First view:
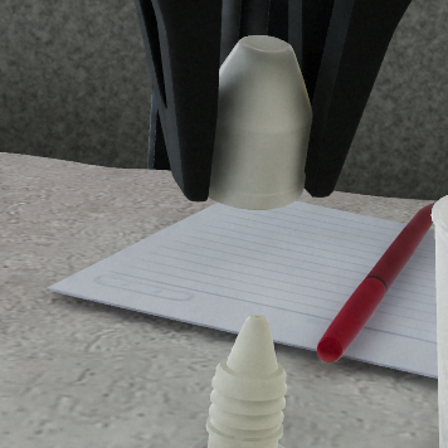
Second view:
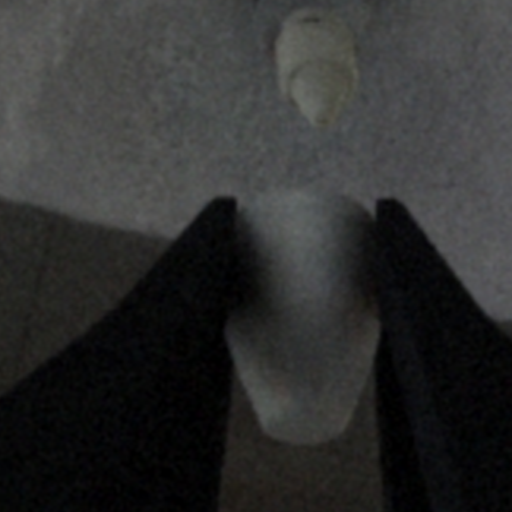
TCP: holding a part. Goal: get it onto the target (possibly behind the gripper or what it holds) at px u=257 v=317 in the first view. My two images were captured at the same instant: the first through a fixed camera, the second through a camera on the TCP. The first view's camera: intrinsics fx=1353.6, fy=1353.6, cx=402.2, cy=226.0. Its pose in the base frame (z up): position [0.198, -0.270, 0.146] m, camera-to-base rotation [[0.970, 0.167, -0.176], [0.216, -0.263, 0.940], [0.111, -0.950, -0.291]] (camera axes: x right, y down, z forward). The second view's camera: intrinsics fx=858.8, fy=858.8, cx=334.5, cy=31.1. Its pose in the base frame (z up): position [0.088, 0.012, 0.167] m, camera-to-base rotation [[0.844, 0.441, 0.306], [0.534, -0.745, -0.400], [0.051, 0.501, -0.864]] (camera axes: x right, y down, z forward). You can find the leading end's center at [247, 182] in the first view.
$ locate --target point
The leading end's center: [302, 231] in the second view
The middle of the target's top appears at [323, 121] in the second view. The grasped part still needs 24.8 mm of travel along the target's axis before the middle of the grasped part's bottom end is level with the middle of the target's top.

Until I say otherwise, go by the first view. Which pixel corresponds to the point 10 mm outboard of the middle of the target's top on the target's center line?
[262, 264]
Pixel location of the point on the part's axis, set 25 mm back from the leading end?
[265, 48]
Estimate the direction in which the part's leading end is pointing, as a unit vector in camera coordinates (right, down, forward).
[-0.17, 0.86, 0.49]
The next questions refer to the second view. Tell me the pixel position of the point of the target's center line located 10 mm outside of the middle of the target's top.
[325, 161]
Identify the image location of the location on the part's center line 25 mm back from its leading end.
[304, 424]
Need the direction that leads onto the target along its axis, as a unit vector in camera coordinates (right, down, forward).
[-0.05, -0.50, 0.86]
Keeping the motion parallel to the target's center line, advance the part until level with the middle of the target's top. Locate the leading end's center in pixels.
[299, 119]
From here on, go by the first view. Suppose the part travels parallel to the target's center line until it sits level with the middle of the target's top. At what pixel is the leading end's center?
[236, 316]
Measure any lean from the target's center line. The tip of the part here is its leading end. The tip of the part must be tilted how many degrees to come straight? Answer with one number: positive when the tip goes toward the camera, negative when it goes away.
+13°
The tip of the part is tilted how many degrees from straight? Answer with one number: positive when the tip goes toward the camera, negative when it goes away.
-13°
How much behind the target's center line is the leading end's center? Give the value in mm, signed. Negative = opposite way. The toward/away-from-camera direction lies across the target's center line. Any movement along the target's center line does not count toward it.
-1
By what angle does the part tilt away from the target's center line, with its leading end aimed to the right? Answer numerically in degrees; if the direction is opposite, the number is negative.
-3
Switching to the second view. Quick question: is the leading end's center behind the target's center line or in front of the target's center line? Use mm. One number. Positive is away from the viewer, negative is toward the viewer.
0
